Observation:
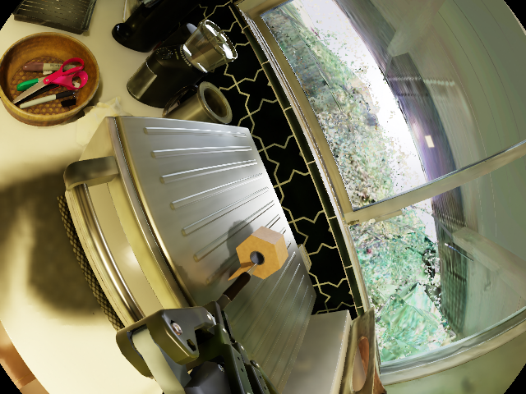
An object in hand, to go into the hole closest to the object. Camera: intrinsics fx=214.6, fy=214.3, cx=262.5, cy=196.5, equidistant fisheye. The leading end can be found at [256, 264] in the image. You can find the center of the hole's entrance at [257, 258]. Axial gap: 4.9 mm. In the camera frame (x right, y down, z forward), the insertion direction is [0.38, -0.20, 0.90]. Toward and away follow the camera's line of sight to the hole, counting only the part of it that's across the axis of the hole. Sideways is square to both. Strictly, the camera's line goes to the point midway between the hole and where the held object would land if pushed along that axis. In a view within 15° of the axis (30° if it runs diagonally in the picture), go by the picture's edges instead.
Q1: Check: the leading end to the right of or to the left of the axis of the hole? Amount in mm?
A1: right, 4 mm
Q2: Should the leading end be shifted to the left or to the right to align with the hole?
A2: left
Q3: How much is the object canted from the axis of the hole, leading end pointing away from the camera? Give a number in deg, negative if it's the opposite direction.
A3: -20.3
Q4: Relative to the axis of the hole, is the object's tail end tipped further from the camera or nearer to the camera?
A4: further
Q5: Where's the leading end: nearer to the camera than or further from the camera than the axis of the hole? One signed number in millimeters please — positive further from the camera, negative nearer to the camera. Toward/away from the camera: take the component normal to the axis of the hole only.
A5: +3
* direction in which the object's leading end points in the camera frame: [0.54, -0.45, 0.71]
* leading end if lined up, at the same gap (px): [255, 260]
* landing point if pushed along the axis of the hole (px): [258, 262]
